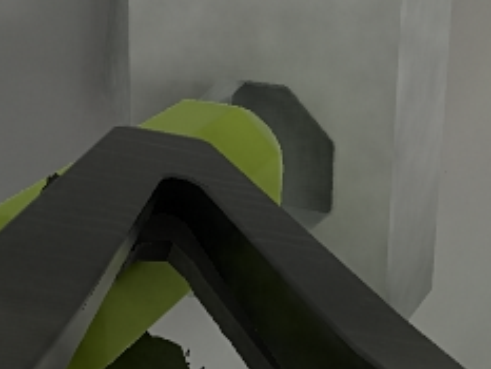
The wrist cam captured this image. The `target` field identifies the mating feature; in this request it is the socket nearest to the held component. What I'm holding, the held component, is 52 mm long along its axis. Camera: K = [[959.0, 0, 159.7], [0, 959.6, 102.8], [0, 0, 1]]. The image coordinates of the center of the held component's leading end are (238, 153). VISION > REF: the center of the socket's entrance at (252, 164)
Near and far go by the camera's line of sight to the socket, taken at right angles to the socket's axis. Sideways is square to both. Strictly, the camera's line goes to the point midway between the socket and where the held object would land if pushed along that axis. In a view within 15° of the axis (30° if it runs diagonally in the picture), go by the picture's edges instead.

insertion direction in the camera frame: [0.52, -0.22, 0.83]
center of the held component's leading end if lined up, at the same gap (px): (248, 167)
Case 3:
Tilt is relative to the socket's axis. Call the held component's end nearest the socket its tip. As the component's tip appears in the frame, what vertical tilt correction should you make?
Tip tilted down
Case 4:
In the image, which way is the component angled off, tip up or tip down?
Tip up
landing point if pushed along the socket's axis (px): (242, 151)
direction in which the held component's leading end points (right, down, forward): [0.52, -0.29, 0.80]
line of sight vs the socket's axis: 31 deg
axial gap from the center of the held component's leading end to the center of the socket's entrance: 1 mm
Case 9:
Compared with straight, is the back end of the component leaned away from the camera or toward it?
Away from the camera
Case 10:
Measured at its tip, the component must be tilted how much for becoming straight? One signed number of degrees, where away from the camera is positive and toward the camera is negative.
+3°
